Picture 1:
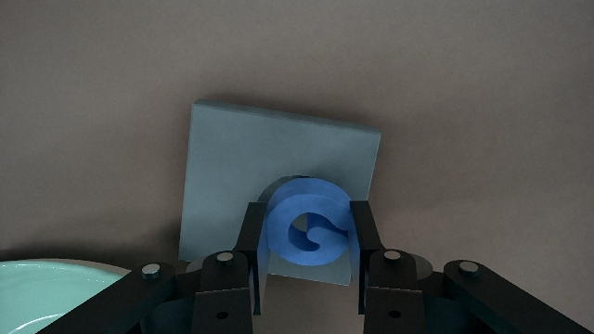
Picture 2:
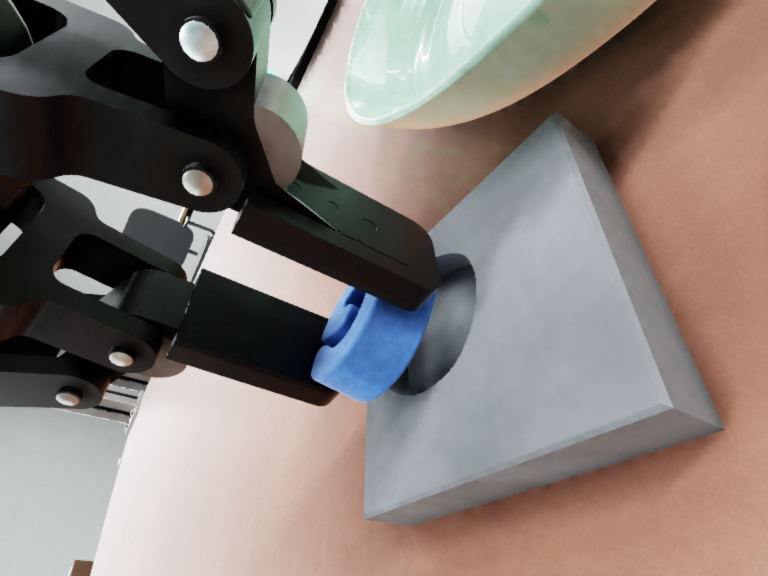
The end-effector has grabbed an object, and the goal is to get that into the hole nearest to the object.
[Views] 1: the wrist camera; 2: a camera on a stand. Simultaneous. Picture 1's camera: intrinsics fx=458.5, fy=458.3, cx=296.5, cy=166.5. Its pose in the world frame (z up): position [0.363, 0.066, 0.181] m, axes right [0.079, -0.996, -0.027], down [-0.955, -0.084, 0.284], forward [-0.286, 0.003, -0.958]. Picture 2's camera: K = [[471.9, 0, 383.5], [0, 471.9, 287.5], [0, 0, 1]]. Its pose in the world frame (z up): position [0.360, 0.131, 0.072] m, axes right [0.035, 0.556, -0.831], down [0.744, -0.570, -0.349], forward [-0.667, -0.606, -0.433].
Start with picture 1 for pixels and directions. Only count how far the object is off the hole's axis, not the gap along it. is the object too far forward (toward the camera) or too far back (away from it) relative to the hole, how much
too far forward, 5 mm
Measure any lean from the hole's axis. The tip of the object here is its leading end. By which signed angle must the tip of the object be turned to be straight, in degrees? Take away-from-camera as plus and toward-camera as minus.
+12°
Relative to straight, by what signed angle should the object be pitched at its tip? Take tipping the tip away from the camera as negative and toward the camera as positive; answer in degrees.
-12°
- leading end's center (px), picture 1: [308, 211]
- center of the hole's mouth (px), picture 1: [298, 215]
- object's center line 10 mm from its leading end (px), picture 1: [308, 227]
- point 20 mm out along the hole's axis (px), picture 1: [297, 237]
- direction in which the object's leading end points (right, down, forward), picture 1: [0.02, -0.47, 0.88]
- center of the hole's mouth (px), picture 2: [424, 323]
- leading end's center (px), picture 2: [393, 339]
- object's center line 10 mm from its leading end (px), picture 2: [355, 318]
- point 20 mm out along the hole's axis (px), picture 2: [351, 294]
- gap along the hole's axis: 7 mm
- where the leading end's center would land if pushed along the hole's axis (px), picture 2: [417, 348]
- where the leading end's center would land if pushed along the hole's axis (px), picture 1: [308, 205]
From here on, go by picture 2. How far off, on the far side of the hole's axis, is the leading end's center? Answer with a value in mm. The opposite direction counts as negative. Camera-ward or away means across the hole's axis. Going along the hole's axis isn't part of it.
-1
